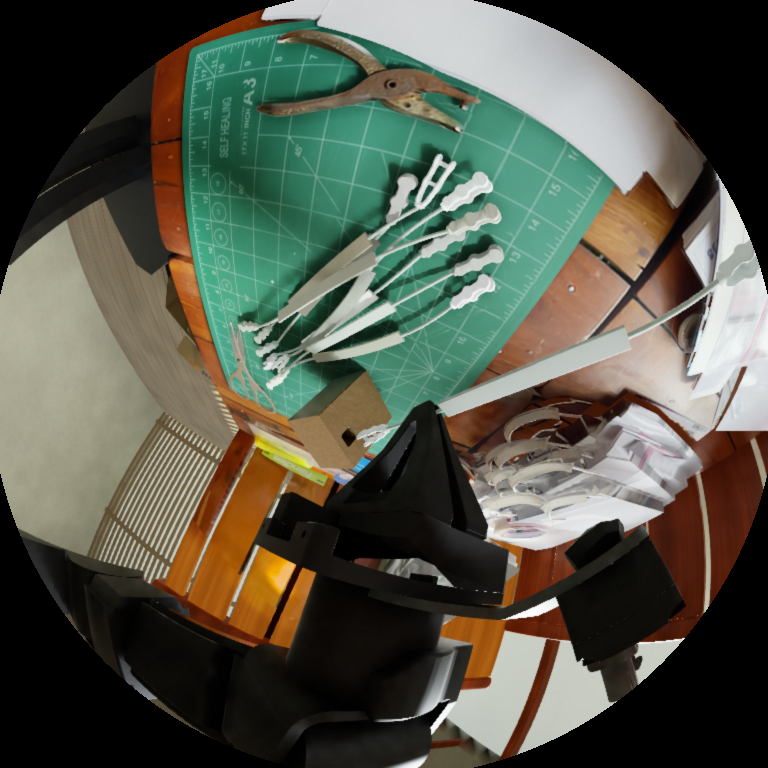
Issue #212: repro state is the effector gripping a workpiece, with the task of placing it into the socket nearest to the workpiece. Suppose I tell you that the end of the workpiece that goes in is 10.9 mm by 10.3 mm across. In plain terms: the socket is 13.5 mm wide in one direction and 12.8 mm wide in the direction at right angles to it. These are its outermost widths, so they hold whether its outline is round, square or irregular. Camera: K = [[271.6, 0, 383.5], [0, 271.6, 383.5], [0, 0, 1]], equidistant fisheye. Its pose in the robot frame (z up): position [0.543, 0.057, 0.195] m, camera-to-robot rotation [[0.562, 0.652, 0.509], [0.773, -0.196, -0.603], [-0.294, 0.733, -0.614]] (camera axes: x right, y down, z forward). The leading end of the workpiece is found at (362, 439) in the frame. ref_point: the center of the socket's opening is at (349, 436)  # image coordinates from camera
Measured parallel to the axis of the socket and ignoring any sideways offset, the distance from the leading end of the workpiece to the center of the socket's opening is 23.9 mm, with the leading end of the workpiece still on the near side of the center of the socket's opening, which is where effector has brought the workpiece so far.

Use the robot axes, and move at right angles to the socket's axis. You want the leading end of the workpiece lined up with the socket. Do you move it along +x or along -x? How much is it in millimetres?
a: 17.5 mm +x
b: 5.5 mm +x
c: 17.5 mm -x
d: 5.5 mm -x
b
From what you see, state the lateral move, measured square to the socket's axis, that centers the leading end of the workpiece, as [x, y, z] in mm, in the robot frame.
[5.5, 0.0, -7.5]
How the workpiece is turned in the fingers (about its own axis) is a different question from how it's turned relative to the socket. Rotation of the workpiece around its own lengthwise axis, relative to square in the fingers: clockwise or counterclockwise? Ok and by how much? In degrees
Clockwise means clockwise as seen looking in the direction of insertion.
clockwise, 18°
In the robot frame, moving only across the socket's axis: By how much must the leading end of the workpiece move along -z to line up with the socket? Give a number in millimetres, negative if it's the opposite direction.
7.5
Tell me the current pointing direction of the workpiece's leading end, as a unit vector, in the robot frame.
[0.29, -0.96, -0.03]
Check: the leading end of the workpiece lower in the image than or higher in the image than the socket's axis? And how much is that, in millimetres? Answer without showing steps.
lower, 2.7 mm
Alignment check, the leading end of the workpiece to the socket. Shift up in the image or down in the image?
up
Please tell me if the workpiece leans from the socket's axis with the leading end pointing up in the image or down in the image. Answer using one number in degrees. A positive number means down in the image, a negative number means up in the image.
9
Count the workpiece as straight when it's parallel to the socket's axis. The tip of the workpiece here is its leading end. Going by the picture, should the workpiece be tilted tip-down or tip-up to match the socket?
tip-up
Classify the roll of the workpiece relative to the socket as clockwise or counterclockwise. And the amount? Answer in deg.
0°
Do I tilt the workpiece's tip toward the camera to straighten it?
Yes.
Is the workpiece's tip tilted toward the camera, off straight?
No.
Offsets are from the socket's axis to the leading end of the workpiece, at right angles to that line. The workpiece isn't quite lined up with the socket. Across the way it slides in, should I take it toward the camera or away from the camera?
away
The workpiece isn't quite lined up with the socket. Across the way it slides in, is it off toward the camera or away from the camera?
toward
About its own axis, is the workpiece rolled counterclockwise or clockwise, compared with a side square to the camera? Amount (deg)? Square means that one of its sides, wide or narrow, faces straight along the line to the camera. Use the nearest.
counterclockwise, 24°
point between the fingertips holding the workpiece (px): (426, 407)
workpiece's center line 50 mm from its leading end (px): (403, 423)
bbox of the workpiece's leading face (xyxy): [354, 430, 369, 447]
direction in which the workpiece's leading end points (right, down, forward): [-0.56, 0.35, 0.75]
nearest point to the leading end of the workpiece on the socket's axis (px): (370, 434)
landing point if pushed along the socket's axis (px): (341, 440)
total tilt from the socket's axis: 17°
